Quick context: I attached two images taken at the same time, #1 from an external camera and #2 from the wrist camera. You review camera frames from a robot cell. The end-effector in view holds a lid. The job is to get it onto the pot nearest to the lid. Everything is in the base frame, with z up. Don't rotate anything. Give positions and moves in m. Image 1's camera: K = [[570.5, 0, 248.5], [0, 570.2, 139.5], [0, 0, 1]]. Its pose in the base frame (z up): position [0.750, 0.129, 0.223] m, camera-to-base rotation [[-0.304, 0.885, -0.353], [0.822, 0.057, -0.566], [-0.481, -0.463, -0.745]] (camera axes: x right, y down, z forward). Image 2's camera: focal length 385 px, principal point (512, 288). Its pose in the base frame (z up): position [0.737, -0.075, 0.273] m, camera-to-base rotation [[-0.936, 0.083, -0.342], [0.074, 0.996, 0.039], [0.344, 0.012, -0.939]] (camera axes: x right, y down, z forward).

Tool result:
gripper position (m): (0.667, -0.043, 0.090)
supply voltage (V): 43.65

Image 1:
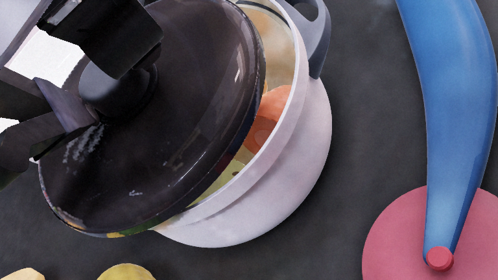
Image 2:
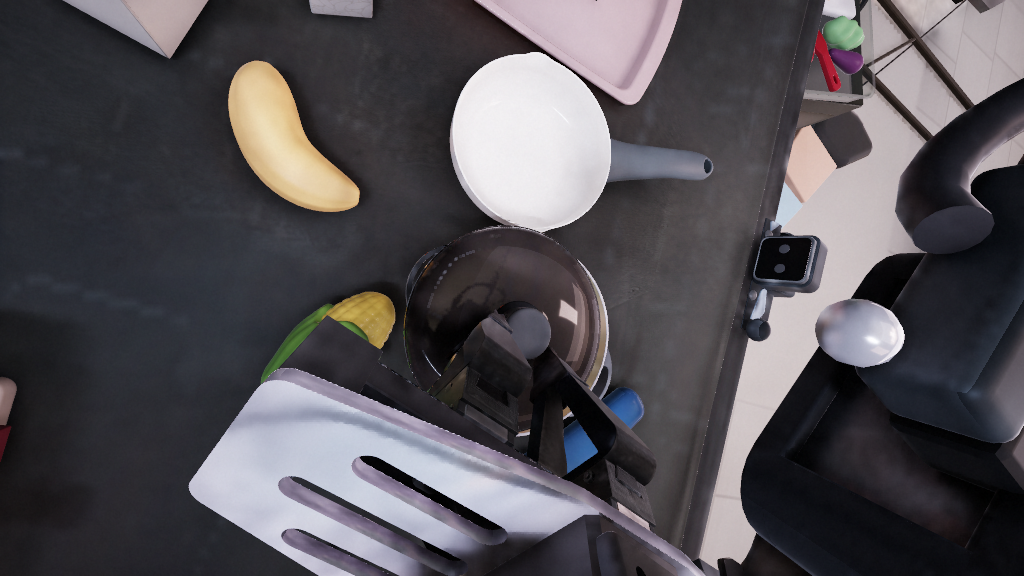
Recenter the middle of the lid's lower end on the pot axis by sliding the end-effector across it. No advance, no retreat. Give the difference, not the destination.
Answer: (-0.011, 0.007, 0.000)
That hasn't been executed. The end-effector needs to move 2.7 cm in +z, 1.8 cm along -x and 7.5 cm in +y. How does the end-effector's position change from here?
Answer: (-0.018, 0.075, 0.027)
